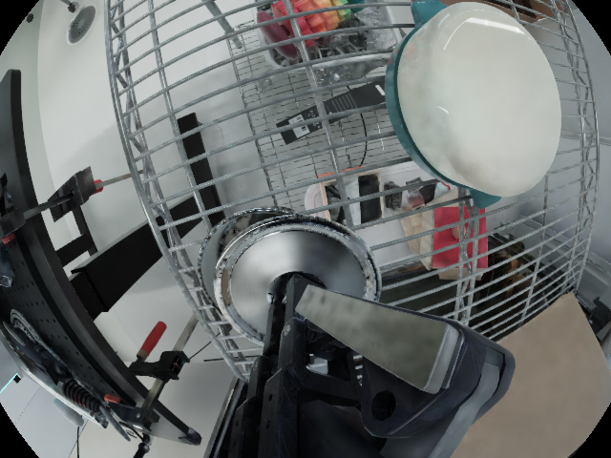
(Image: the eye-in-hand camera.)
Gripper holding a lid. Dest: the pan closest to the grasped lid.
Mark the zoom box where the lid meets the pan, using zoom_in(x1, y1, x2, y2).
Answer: zoom_in(120, 118, 460, 458)
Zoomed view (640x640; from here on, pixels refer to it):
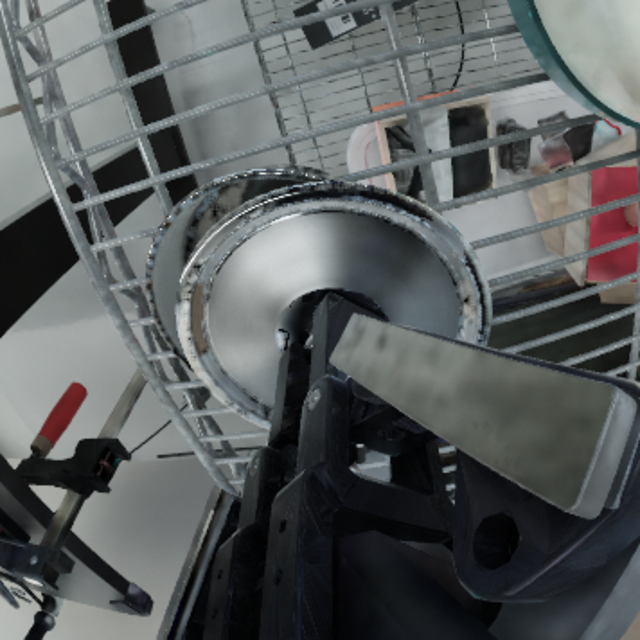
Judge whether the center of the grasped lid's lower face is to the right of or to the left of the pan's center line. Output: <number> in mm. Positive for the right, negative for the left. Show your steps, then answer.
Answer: Leading end at (333, 330), pan at (278, 309)
Gap along the axis ≈ 15.1 mm
Pushed straight on, it lands at (334, 304)
Its miss has a component of 54.7 px to the right
Scale that way ≈ 2.93 px/mm
Offset = 54.7 / 2.93 = 18.7 mm
Answer: 18.7
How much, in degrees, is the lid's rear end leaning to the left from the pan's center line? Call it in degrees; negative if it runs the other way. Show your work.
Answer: Leading end at (333, 330)
10 mm back along its center line: (333, 349)
If it were straight, that would be at (333, 349)
The difference has a component of 0.4 px to the right
At about 3.42 px/mm, that's 0.4 / 3.42 = 0.1 mm
Its rear end leans asin(0.1 / 10) = 1° that way, so its leading end points to the left
Answer: -1
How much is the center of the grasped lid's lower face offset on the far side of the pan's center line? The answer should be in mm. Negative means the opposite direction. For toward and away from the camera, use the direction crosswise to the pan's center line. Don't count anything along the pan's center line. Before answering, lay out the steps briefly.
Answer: Leading end at (333, 330), pan at (278, 309)
Gap along the axis ≈ 15.1 mm
Pushed straight on, it lands at (334, 304)
Its miss has a component of 11.6 px nearer to the camera
Scale that way ≈ 2.45 px/mm
Offset = 11.6 / 2.45 = 4.7 mm
Answer: -4.7
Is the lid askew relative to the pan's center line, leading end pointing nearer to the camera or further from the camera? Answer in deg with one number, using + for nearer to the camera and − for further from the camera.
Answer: 0
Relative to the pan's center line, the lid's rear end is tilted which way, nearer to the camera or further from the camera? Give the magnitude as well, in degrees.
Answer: 0 deg
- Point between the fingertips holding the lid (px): (334, 340)
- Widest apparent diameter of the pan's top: 280 px
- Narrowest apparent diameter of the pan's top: 236 px
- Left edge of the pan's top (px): (143, 287)
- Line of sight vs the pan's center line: 34 deg
